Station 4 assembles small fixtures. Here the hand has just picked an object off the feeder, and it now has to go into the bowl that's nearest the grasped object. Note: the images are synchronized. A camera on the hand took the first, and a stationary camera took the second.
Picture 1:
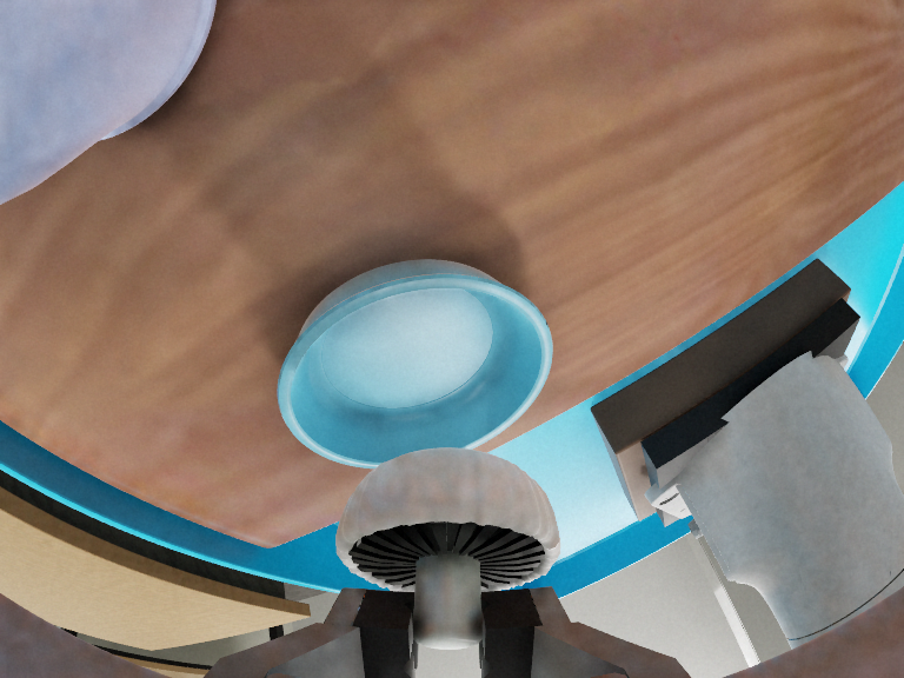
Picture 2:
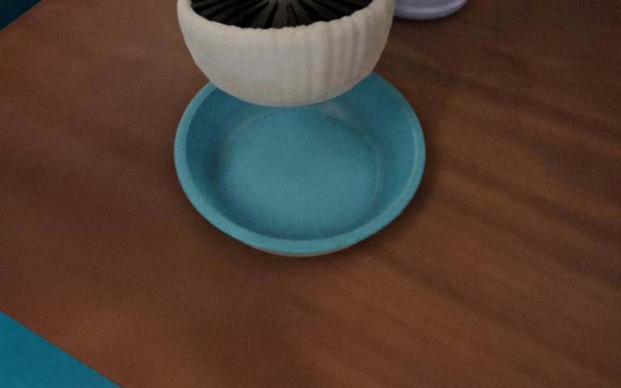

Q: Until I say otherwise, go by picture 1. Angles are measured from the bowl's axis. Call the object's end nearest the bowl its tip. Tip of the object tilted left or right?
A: Right

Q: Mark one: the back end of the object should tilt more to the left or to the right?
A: right

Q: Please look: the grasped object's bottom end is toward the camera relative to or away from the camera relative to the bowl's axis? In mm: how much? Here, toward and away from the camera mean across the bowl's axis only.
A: 2.6 mm away

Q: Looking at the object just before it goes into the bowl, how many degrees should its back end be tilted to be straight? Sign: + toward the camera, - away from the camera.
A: -8°

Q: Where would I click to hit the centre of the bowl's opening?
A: (422, 395)

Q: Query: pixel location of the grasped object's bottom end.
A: (448, 489)

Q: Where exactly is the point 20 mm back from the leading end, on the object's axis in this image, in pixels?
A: (448, 571)

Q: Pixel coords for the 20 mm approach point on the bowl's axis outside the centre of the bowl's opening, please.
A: (441, 461)

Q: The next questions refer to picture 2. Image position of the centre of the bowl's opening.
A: (300, 136)

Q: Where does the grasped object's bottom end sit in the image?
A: (292, 71)

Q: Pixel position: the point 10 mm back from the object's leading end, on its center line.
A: (288, 30)

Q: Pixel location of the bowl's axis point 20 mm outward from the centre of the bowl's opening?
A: (301, 86)

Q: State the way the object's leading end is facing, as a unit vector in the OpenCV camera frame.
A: [0.05, 0.74, 0.68]

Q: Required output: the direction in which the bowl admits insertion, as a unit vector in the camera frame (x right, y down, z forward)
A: [-0.03, 0.52, 0.85]

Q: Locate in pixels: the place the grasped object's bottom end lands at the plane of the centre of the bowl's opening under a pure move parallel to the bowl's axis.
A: (293, 140)

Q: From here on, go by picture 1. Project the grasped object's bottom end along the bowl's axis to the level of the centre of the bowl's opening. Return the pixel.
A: (422, 401)

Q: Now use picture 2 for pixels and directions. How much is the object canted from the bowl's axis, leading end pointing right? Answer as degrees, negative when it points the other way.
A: +4

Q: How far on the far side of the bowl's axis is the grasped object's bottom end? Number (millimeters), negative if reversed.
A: -1.4

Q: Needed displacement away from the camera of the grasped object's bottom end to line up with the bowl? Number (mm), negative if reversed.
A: +1.4
